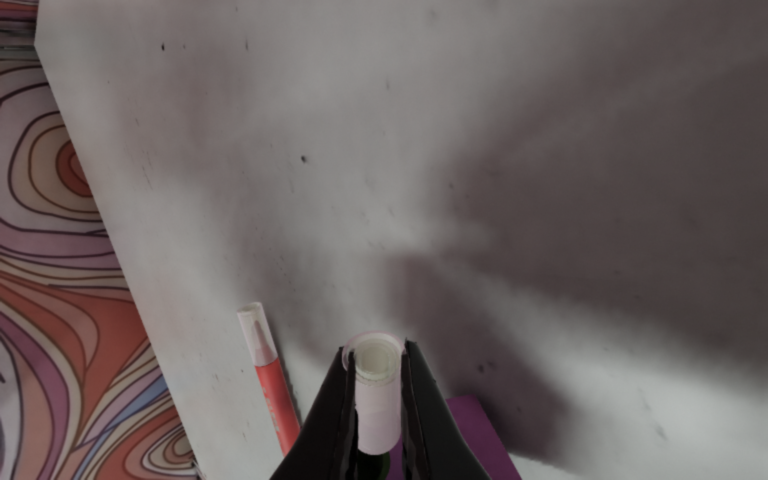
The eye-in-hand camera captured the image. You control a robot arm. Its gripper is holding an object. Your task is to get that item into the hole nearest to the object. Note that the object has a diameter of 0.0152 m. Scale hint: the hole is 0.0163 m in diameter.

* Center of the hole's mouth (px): [355, 461]
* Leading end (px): [375, 427]
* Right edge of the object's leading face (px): [401, 425]
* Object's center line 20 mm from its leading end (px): [374, 392]
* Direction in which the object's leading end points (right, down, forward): [-0.01, 0.77, 0.64]
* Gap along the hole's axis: 0.008 m
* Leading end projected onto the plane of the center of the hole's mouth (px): [375, 446]
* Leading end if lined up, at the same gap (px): [354, 442]
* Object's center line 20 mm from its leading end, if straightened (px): [374, 375]

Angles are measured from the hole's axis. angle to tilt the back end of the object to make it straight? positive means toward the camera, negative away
-14°

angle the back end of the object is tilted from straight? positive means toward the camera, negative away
+14°

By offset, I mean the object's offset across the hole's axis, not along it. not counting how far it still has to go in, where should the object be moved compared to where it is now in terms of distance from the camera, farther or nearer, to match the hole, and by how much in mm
nearer, 4 mm

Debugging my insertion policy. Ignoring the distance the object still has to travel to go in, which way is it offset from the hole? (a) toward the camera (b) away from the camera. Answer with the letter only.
b

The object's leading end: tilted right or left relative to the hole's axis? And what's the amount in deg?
0 deg
